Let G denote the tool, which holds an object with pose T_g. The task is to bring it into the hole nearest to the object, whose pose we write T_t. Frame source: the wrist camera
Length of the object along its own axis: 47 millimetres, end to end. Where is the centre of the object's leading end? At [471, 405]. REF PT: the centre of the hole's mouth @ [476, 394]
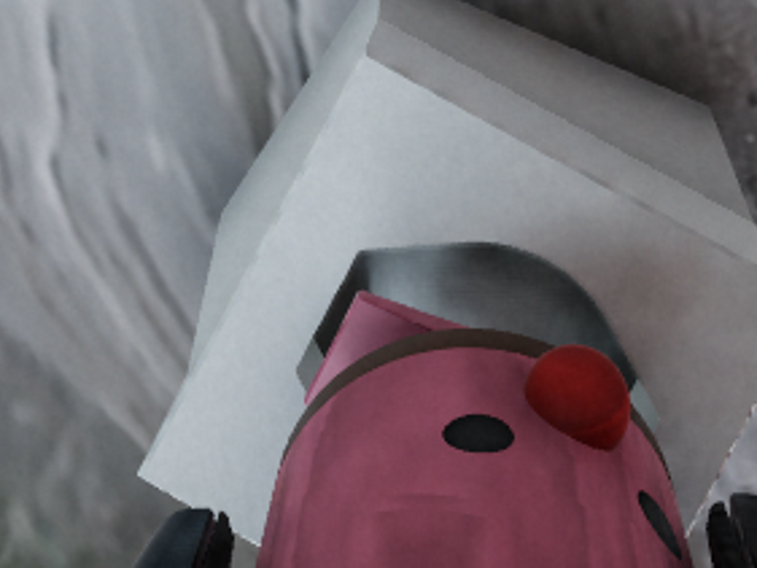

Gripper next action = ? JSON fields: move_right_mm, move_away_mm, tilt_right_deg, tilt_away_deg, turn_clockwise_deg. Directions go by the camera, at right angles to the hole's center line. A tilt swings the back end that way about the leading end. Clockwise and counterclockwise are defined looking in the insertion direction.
{"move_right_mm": 0.5, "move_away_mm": -0.3, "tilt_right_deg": 1, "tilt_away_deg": -8, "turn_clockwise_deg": 0}
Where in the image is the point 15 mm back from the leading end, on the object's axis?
[472, 510]
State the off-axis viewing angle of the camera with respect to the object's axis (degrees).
31.4°
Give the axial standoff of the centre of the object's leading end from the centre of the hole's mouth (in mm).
2 mm
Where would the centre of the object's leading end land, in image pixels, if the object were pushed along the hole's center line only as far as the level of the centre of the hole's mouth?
[471, 397]
